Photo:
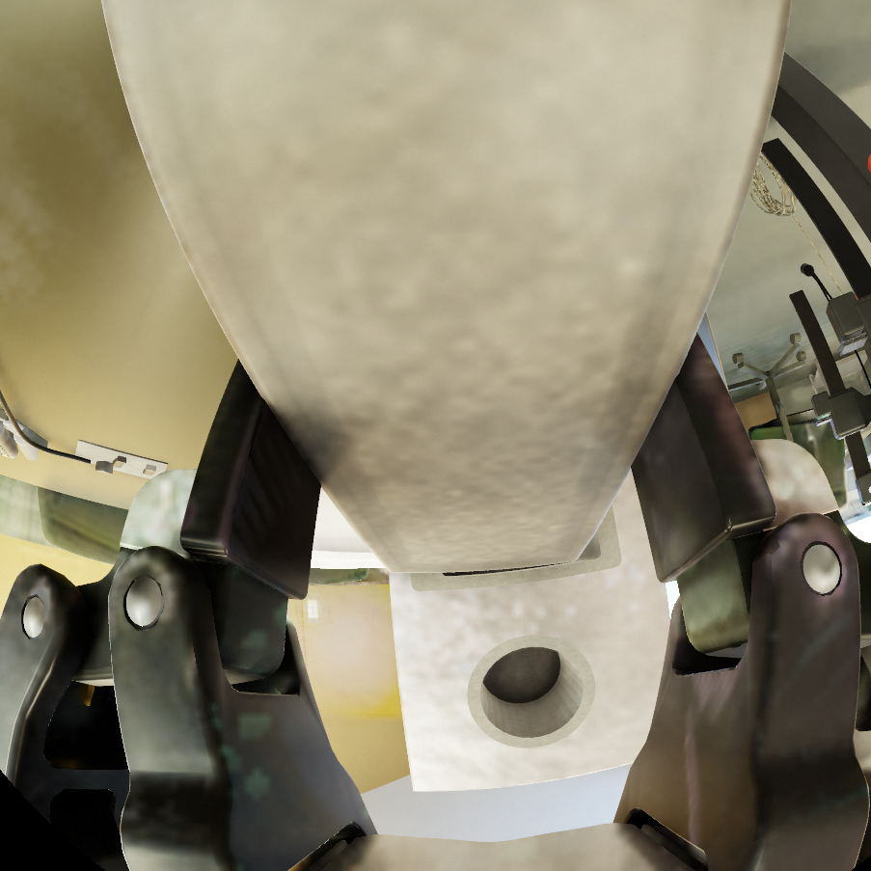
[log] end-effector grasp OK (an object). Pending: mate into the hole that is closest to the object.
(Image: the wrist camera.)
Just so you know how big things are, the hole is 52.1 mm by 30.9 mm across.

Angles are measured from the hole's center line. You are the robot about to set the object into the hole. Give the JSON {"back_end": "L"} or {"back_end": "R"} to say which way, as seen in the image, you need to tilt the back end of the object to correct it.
{"back_end": "R"}
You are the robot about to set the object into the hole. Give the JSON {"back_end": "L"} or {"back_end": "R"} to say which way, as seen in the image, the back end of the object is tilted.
{"back_end": "L"}
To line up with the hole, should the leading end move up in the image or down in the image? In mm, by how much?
1 mm up
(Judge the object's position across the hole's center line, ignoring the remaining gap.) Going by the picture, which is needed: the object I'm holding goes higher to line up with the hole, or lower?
higher
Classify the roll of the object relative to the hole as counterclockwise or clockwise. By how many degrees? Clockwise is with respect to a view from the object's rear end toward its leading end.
2 degrees clockwise
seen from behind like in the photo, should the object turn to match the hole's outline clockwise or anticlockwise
anticlockwise
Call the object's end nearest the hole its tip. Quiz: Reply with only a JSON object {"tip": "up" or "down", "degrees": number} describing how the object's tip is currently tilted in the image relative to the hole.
{"tip": "down", "degrees": 15}
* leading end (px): (479, 520)
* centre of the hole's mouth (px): (513, 522)
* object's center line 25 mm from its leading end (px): (476, 479)
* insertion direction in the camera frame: [0.00, 0.44, 0.90]
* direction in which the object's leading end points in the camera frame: [0.03, 0.65, 0.76]
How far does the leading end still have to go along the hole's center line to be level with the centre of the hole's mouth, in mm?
Can't tell exactly from nearly end-on: probably 11 to 26 mm. A look from the side would settle it.
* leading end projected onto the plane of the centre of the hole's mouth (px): (479, 526)
